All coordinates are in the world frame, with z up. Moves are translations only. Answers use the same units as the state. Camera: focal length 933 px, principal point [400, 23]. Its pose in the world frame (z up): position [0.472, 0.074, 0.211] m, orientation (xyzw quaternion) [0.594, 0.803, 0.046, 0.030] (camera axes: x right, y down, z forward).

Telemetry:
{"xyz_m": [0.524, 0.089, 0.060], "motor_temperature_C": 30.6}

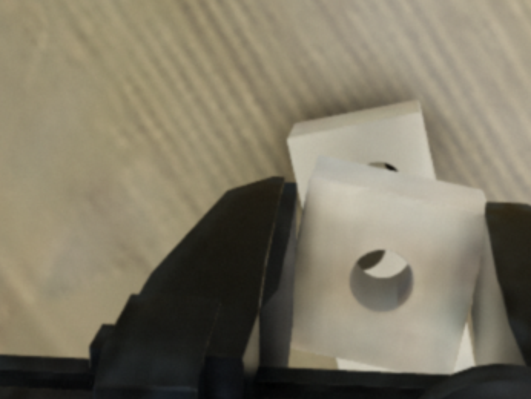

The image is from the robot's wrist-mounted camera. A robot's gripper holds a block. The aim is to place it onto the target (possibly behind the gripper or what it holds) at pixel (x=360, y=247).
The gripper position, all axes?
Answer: [0.524, 0.089, 0.060]
